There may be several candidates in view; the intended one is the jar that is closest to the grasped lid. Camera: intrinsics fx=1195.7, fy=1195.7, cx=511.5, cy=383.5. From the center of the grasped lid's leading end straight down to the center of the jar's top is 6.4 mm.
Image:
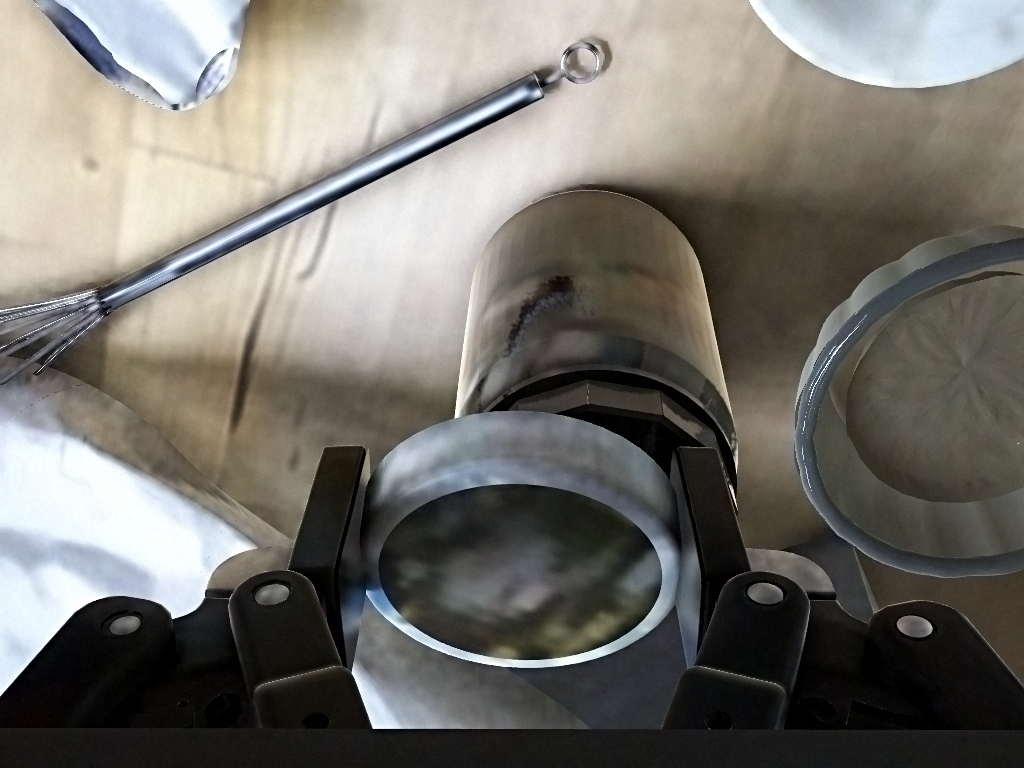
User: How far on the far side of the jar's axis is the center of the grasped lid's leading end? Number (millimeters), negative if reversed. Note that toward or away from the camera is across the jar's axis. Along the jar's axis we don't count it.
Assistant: -4.7
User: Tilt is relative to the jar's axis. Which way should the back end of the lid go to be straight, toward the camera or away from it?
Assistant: Toward the camera, by 12°.
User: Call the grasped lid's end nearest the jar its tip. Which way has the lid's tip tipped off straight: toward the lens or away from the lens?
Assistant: Toward the lens, by 12°.
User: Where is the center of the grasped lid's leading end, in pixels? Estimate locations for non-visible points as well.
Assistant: (521, 522)
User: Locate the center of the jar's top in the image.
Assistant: (597, 521)
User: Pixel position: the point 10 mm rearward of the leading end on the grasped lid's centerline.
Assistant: (519, 569)
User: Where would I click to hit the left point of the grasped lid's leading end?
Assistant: (360, 520)
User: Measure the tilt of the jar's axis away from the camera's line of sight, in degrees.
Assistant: 38°
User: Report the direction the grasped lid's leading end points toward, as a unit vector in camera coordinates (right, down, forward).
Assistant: [0.04, -0.69, 0.72]
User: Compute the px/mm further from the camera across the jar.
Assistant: 4.5
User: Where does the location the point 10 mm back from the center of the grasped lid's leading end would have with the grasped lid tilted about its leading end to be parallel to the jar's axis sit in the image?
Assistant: (519, 559)
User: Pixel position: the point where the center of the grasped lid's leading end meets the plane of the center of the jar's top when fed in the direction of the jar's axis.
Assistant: (522, 499)
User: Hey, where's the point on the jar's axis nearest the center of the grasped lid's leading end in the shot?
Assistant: (598, 544)
